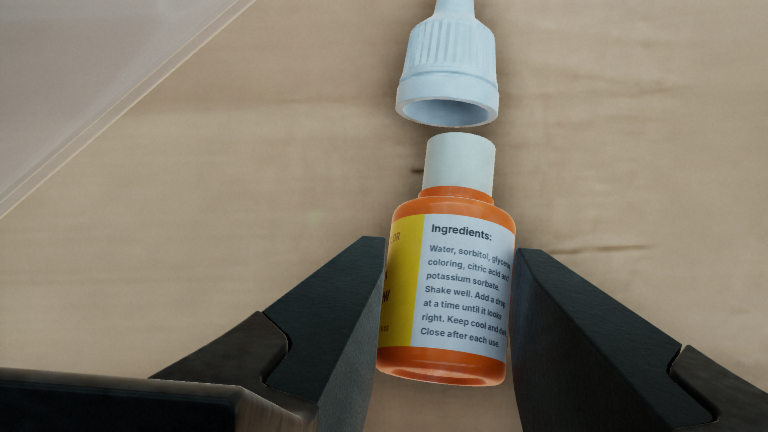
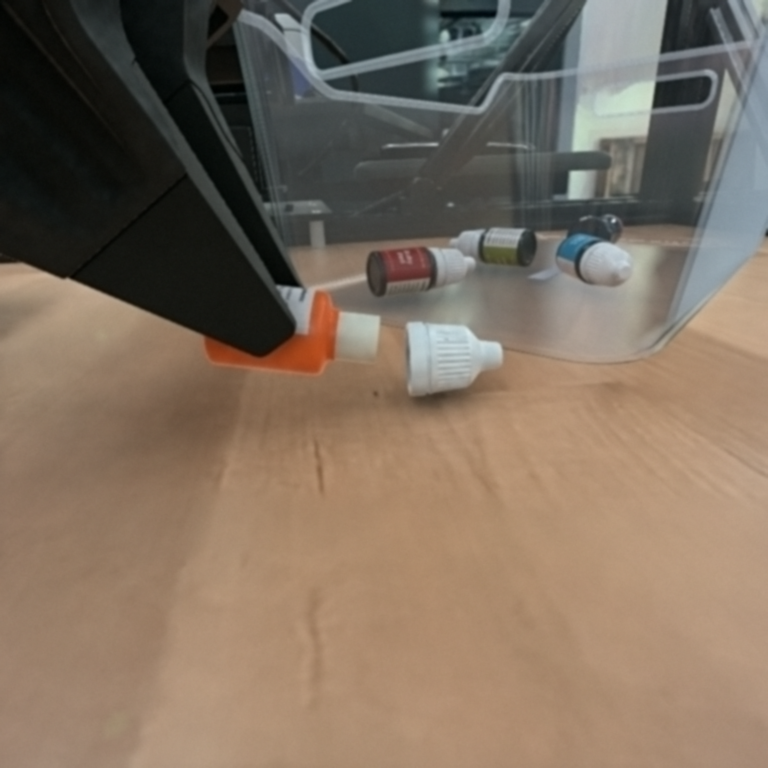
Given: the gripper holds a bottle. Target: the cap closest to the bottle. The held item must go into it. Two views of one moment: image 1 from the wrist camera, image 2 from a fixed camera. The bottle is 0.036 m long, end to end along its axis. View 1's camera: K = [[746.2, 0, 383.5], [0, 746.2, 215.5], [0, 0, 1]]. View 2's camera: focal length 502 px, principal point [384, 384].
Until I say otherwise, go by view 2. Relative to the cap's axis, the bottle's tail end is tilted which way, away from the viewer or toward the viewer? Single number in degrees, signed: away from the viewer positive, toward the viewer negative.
-1

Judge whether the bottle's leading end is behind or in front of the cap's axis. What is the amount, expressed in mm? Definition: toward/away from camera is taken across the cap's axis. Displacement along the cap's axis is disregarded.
4 mm in front

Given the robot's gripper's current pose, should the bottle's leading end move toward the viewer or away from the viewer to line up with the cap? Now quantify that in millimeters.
4 mm away

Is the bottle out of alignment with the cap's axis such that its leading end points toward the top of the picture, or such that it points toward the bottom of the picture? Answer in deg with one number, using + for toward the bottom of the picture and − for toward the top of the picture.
9
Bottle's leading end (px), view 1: [461, 146]
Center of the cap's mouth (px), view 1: [446, 113]
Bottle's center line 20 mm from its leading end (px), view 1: [449, 269]
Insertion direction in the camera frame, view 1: [0.09, -0.98, 0.15]
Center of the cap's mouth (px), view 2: [408, 359]
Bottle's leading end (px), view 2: [377, 340]
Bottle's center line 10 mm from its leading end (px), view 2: [332, 335]
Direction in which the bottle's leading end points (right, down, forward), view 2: [0.99, 0.11, 0.05]
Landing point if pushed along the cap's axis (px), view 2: [408, 338]
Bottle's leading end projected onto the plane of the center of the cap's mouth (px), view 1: [464, 103]

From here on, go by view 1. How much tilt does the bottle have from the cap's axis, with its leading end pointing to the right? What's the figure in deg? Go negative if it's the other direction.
1

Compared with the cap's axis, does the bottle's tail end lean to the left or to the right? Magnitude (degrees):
1° left

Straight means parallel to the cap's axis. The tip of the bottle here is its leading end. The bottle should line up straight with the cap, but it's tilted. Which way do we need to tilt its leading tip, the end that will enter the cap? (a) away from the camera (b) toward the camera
b
